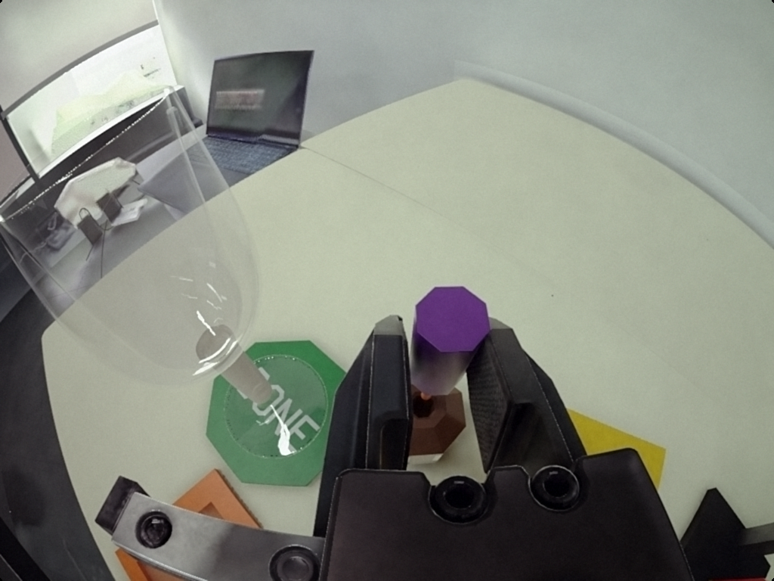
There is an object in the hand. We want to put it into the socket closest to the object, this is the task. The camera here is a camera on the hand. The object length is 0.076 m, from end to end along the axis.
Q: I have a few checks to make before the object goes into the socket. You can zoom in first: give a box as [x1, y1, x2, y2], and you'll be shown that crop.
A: [380, 340, 480, 440]
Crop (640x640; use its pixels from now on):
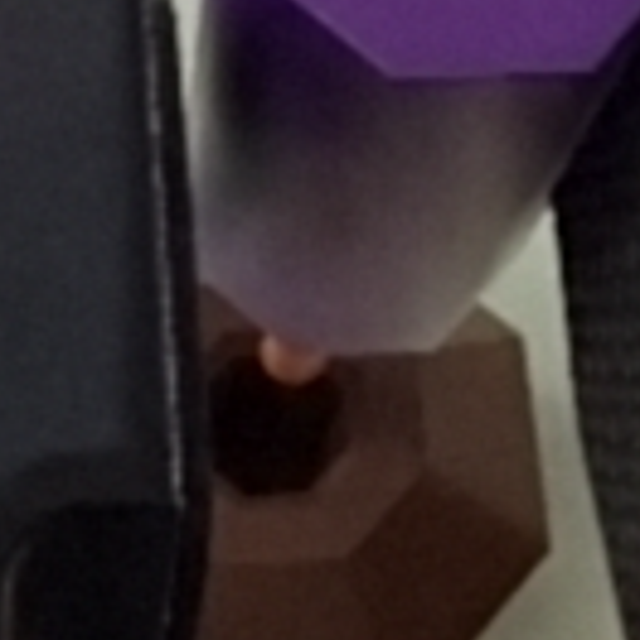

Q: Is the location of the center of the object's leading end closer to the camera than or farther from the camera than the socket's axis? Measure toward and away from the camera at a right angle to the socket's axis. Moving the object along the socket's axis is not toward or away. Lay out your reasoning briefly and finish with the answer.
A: Bottom at (292, 358), socket at (272, 417)
Gap along the axis ≈ 7.4 mm
Pushed straight in, it lands at (284, 390)
Its miss has a component of 28.9 px farther from the camera
Scale that way ≈ 12.81 px/mm
Offset = 28.9 / 12.81 = 2.3 mm
Final answer: Farther

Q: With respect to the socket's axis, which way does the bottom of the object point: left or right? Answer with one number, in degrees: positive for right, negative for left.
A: -2

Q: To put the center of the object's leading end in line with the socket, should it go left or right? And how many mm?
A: 0.4 mm left

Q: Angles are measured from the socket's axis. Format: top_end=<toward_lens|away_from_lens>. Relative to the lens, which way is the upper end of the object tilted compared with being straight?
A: top_end=toward_lens

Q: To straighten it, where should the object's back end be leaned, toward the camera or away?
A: It should be leaned away from the camera.

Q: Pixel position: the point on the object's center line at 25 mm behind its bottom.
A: (330, 255)

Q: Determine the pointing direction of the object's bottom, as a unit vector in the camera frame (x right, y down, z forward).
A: [0.02, 0.54, 0.84]

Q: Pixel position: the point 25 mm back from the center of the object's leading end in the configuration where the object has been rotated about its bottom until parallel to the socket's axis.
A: (325, 224)

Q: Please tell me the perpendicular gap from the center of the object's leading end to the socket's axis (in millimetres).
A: 2.3
